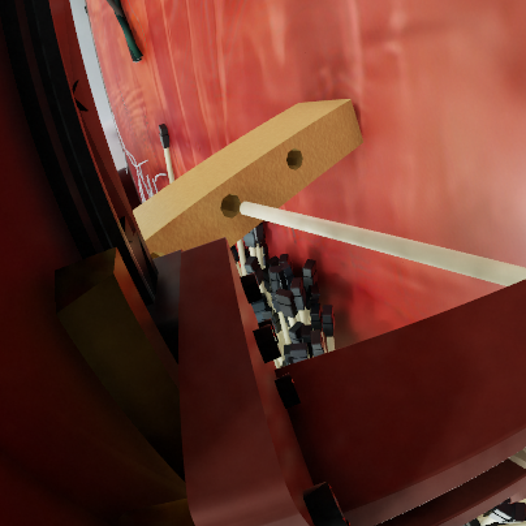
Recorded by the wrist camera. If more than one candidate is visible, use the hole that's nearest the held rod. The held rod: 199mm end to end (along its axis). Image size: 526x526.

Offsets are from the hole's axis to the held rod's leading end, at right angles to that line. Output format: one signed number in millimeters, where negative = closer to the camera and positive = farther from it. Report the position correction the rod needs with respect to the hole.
-1.5
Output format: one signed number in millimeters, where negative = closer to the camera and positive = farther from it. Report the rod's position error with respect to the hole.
1.5
